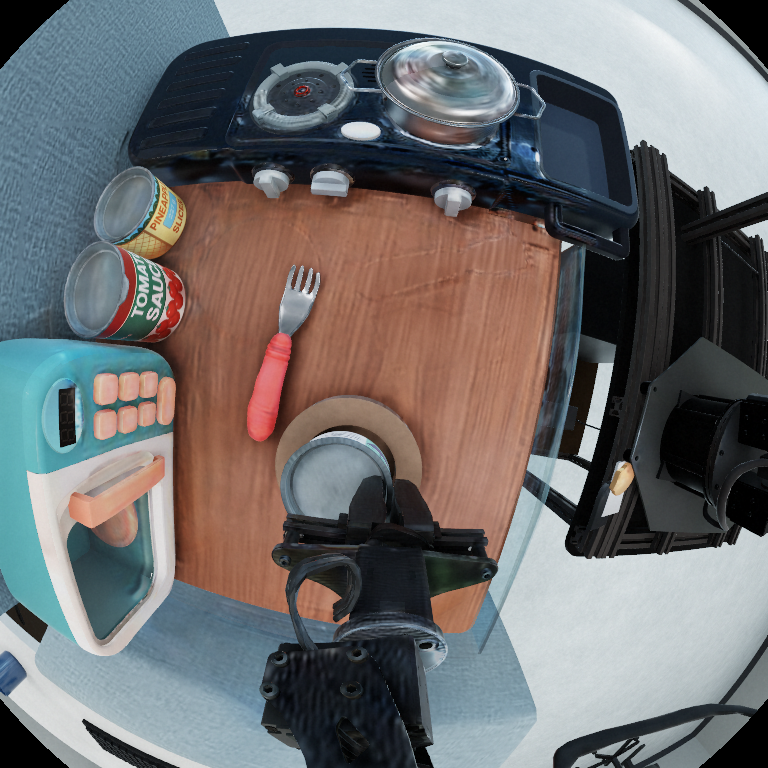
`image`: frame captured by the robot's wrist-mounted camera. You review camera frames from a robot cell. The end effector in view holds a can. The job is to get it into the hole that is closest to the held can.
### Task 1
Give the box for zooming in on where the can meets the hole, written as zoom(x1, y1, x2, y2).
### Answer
zoom(270, 400, 440, 570)
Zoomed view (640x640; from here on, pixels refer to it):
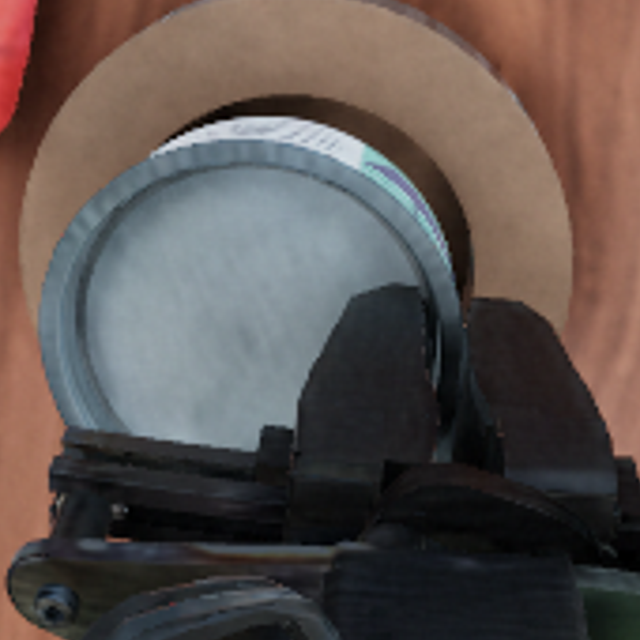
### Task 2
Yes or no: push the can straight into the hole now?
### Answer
No. Swing the can's back end 3° away from the viewer, pivoting on its leading end. Move the can 3 mm to the right. Then guide it straight in.
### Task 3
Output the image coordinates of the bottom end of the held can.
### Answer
(269, 295)
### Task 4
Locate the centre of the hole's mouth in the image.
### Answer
(291, 272)
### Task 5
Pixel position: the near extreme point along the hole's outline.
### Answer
(337, 99)
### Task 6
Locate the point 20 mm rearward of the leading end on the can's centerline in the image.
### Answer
(256, 329)
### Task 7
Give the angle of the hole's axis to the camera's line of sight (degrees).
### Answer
19
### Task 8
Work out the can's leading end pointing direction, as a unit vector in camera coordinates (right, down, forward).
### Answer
[-0.01, -0.01, 1.00]
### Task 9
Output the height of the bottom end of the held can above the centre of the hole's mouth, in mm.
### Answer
15
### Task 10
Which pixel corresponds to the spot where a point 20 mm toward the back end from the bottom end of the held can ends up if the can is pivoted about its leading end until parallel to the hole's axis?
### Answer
(258, 335)
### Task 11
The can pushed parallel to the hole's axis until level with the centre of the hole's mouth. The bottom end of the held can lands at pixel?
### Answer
(276, 270)
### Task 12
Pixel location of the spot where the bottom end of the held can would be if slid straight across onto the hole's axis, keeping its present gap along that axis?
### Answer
(285, 297)
